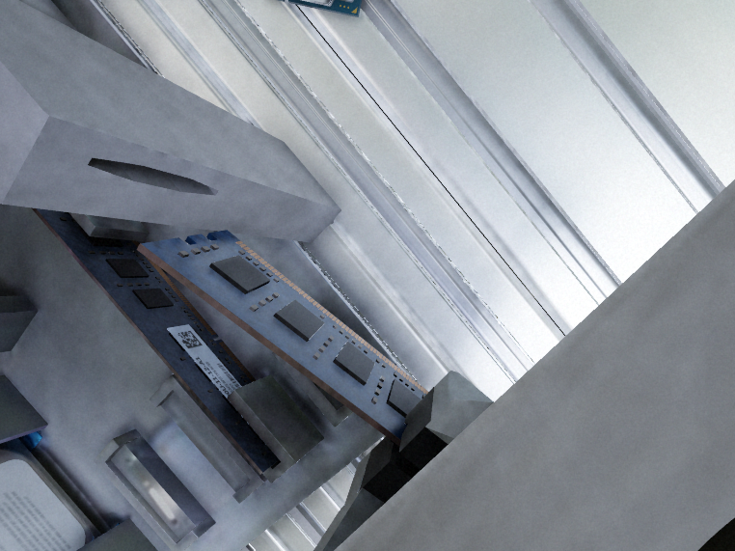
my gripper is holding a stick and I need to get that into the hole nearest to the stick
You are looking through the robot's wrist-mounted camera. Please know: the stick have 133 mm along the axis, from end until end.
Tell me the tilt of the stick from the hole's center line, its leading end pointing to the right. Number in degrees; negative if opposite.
-12
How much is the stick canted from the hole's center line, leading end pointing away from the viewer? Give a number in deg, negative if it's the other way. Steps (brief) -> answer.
If it were straight, the stick would be seen about 61° from end-on
It's seen about 70° from end-on
Its rear end leans 70 - 61 = 9° away from the viewer, so its leading end points toward the viewer
So: -9
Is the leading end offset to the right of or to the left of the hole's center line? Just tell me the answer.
Left
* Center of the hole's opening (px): [164, 180]
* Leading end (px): [189, 238]
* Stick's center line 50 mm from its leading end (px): [379, 386]
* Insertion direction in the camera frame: [-0.65, -0.76, -0.03]
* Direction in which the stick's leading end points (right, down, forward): [-0.76, -0.62, -0.21]
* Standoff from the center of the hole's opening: 12.1 mm
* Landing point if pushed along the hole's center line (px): [149, 192]
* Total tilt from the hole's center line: 15 degrees
